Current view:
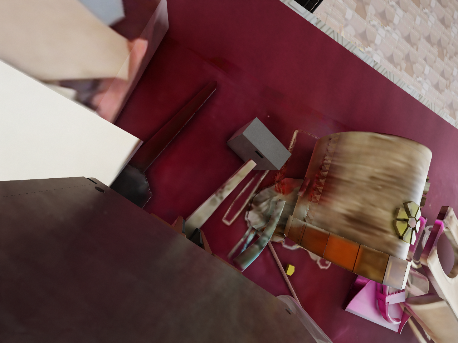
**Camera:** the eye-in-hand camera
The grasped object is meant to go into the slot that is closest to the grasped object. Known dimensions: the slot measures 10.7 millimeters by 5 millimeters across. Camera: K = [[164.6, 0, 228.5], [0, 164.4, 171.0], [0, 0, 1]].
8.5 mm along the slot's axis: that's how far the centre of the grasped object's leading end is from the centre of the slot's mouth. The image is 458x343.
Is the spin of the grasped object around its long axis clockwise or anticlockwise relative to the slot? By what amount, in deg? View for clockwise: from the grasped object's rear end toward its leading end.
Can't tell exactly from this view: probably between 13 deg clockwise and 35 deg anticlockwise. A closer look or another angle would help.
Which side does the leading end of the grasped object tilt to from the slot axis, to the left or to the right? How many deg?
Right, 4 deg
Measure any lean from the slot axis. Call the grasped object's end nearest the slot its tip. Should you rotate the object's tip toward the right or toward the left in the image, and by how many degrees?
Toward the left, 4°
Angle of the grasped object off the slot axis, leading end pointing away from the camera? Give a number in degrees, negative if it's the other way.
-14
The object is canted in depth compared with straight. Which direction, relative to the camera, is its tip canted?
Toward the camera
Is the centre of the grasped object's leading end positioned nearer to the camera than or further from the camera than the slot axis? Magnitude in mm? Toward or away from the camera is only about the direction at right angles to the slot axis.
Can't tell exactly from this view: probably between 4 mm nearer and 8 mm further. A closer look or another angle would help.
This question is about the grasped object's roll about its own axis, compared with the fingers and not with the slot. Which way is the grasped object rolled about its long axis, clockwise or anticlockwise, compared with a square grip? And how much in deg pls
Can't tell exactly from this view: probably between 22 deg clockwise and 27 deg anticlockwise. I'd look again from closer, or from another side.
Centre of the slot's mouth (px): (259, 154)
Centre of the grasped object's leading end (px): (253, 161)
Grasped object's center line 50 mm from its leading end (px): (218, 197)
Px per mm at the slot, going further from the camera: 0.4
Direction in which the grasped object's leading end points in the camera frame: [0.68, -0.73, -0.08]
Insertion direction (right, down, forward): [0.64, -0.75, 0.18]
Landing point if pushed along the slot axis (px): (258, 154)
